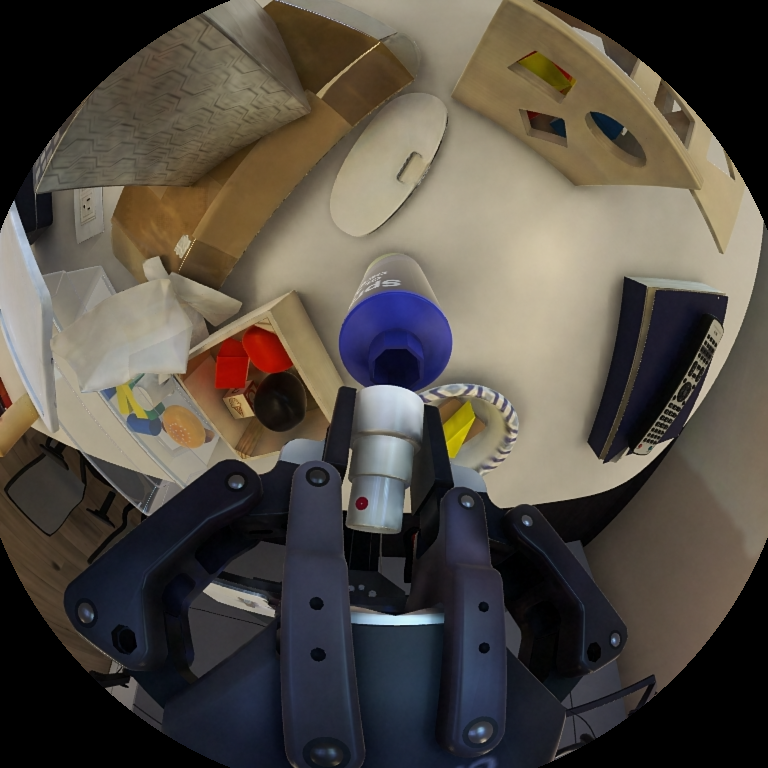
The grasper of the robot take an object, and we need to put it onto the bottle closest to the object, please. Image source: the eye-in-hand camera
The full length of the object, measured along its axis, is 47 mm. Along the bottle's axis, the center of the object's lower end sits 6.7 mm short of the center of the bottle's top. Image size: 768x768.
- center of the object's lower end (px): (388, 405)
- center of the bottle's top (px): (396, 370)
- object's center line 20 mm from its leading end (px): (383, 453)
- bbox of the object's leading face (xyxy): [352, 384, 424, 422]
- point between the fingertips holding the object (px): (384, 416)
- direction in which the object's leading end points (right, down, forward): [0.10, -0.81, 0.58]
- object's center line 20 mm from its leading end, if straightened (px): (387, 441)
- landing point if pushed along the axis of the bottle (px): (388, 395)
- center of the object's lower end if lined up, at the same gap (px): (396, 379)
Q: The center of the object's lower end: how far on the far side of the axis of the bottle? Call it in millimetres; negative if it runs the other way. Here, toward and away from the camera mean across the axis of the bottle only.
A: 11
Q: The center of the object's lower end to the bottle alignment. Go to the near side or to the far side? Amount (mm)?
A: 11 mm to the near side
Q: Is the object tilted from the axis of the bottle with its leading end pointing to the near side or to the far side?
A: near side
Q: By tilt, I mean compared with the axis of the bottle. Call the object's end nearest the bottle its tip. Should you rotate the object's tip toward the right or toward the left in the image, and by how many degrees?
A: Toward the left, 5°
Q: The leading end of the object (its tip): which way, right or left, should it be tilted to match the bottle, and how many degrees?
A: Left, 5°
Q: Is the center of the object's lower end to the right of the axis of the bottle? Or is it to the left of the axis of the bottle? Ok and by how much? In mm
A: 3 mm left
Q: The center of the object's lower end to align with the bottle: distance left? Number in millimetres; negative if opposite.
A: -3
